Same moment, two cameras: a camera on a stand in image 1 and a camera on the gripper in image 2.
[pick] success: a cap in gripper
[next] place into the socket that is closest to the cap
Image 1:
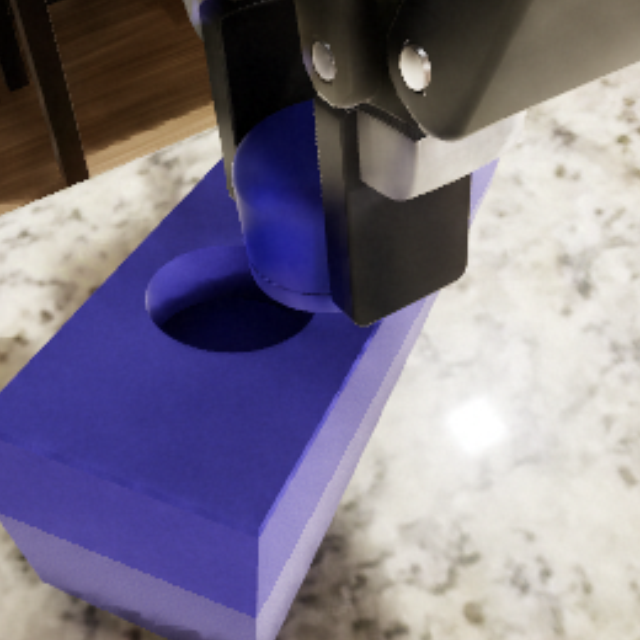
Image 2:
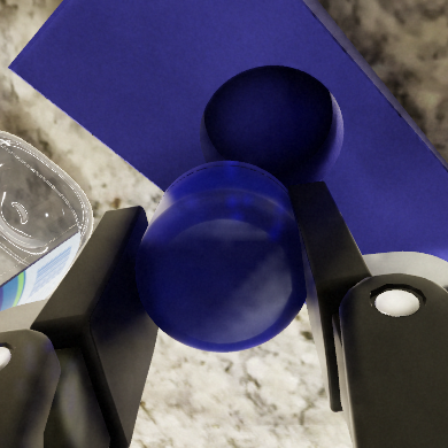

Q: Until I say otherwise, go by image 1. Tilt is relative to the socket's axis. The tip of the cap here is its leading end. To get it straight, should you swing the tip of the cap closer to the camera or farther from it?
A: closer

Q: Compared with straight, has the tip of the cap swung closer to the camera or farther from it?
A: farther

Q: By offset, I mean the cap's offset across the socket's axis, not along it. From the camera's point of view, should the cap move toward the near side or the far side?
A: Toward the far side.

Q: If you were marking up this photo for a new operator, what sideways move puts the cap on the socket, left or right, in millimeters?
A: Left, 19 mm

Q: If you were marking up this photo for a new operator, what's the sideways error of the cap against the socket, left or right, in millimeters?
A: Right, 19 mm

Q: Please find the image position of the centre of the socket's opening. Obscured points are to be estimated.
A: [231, 295]

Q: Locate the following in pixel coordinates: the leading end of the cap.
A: [337, 251]

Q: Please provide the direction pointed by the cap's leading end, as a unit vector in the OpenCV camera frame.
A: [0.18, 0.65, 0.74]

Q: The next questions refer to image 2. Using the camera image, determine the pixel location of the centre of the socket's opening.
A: [272, 137]

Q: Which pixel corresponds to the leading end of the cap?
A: [227, 230]

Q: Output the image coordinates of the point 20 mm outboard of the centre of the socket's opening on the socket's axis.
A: [279, 179]

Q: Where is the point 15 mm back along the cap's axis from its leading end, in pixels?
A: [225, 263]

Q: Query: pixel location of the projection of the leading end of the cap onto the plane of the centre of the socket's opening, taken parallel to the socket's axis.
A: [229, 200]

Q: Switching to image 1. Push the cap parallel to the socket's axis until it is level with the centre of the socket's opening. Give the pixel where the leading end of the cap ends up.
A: [332, 308]

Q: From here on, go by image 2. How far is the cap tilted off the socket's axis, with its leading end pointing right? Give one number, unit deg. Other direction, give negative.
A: -0.5

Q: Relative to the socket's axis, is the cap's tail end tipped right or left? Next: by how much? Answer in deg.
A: 0.5° right
